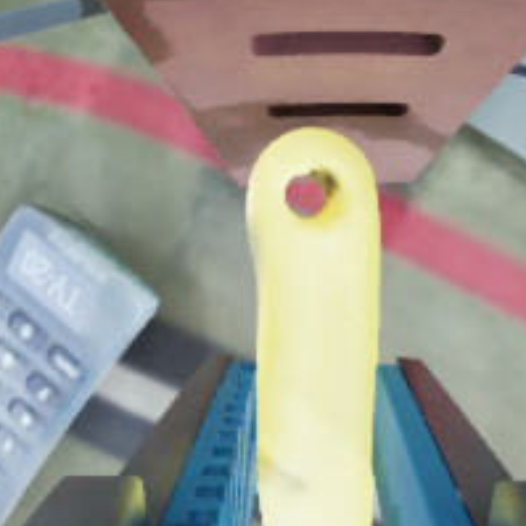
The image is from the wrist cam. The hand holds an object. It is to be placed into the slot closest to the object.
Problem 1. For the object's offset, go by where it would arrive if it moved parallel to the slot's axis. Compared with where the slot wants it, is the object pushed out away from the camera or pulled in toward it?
Pulled in
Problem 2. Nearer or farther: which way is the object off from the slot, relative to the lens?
Nearer
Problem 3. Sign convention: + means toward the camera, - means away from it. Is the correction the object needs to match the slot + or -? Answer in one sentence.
The correction is -.
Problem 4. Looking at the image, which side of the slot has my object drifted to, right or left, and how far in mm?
Left, 3.6 mm
